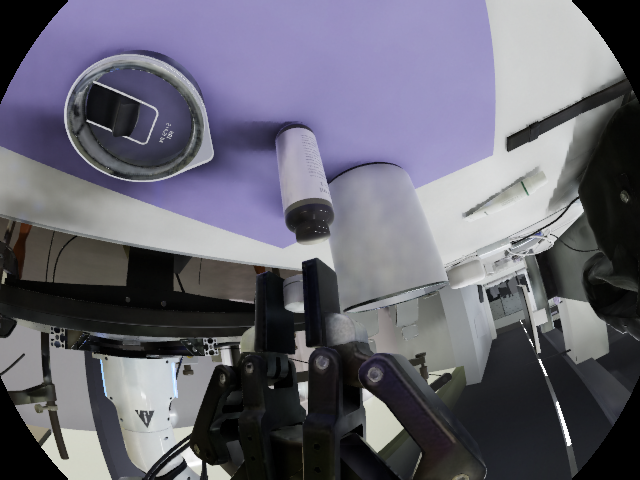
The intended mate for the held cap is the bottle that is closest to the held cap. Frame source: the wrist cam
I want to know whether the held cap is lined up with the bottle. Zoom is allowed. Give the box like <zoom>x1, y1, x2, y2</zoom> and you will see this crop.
<zoom>250, 210, 350, 310</zoom>
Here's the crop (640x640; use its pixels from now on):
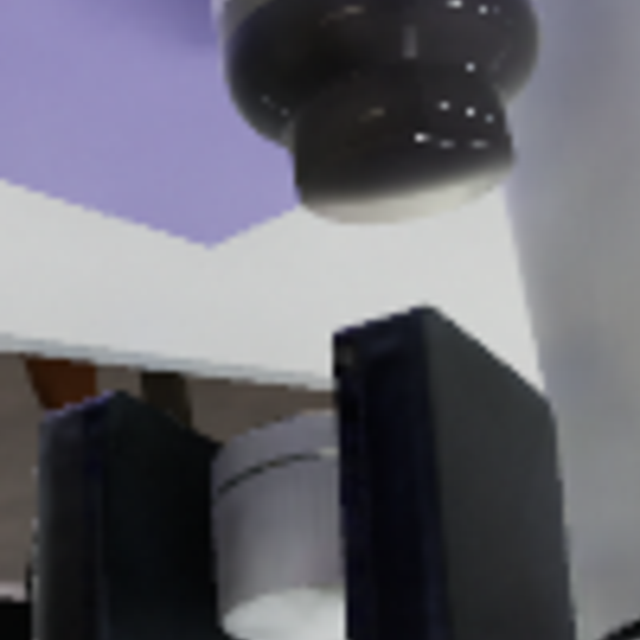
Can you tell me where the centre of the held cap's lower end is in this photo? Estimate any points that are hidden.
(349, 462)
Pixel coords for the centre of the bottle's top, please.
(406, 179)
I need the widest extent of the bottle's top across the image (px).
219 px
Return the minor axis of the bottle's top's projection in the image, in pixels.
88 px
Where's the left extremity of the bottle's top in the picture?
(295, 198)
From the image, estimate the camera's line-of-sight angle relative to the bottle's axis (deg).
66°
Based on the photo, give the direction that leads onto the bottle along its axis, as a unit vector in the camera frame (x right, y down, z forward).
[-0.18, -0.90, 0.39]
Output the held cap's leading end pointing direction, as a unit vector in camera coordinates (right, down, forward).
[-0.08, -0.84, 0.53]
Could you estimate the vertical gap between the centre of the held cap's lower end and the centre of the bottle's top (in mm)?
16 mm
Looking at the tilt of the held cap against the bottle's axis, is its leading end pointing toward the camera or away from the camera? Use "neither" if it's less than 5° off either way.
away
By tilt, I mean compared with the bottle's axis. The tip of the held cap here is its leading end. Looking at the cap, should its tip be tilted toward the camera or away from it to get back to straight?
toward
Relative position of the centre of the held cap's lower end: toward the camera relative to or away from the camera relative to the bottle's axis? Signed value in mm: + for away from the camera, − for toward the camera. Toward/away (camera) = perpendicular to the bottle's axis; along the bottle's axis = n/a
17
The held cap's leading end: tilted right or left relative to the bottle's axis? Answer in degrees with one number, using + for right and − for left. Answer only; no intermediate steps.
5
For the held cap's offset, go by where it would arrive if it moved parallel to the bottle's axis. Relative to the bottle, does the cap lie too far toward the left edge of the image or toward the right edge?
It lies too far toward the left edge.
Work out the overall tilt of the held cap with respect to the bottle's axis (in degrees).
10°
